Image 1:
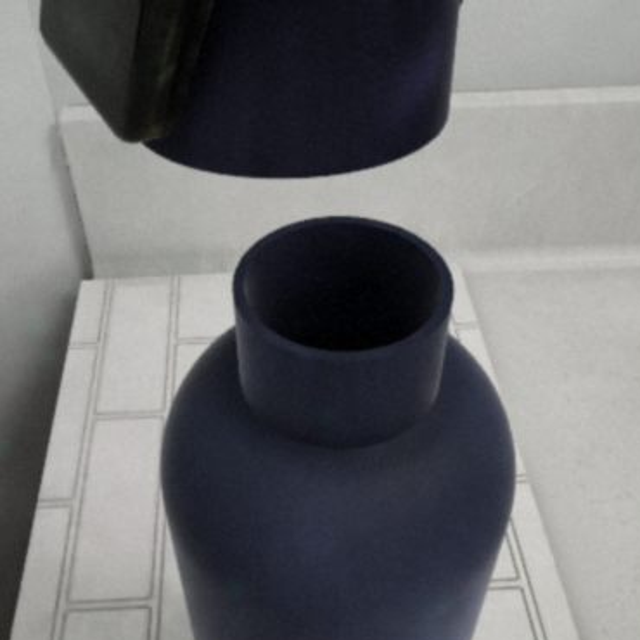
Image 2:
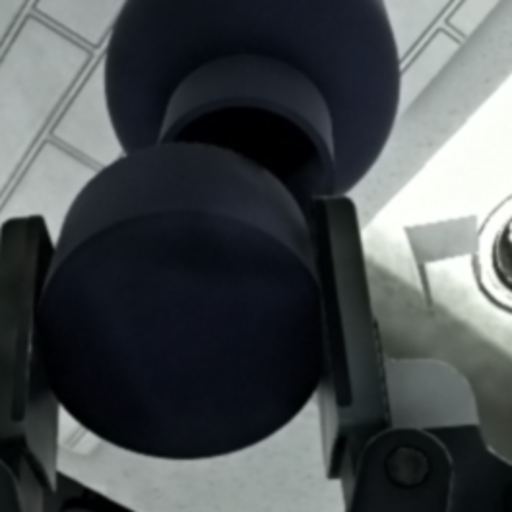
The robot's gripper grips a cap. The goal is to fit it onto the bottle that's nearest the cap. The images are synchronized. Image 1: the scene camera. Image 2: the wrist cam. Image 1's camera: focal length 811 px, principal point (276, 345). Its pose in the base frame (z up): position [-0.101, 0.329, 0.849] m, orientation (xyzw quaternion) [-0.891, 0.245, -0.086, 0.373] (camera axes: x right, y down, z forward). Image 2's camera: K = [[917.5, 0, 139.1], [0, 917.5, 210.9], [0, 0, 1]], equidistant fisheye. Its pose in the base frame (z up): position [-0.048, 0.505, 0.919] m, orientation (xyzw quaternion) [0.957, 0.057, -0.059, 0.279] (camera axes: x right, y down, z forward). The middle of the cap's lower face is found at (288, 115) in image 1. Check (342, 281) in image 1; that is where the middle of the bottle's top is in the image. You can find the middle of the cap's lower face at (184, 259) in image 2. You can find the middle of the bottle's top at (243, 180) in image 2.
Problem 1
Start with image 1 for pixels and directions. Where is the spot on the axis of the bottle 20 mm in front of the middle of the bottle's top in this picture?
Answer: (345, 178)
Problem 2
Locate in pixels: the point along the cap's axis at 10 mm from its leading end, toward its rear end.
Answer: (287, 39)
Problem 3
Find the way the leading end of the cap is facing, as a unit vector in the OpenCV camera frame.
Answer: [0.03, 0.81, 0.59]
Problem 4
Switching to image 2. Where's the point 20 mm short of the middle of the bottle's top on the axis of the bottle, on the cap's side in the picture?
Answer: (237, 235)
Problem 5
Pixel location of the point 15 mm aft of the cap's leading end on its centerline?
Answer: (183, 304)
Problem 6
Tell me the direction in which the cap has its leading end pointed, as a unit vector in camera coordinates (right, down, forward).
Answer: [0.06, -0.42, 0.91]
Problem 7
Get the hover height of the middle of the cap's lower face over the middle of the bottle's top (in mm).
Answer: 32.0
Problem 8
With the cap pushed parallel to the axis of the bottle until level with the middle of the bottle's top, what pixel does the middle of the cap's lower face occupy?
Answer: (201, 166)
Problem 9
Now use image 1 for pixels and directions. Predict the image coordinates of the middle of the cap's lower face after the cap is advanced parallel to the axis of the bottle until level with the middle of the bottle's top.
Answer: (292, 293)
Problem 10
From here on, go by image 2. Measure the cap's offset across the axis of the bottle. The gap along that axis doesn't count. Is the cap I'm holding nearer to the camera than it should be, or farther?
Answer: It's nearer than it should be.
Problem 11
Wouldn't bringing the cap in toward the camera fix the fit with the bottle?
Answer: No
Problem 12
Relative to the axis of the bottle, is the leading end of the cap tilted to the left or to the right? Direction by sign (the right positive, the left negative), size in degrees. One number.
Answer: -4.5
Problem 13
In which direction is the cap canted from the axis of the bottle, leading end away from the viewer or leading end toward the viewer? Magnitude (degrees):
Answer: 7.6° away
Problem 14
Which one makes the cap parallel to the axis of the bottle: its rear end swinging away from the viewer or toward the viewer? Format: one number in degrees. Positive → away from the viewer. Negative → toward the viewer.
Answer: +7.6
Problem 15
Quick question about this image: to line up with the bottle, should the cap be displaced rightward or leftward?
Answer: It should be displaced rightward.
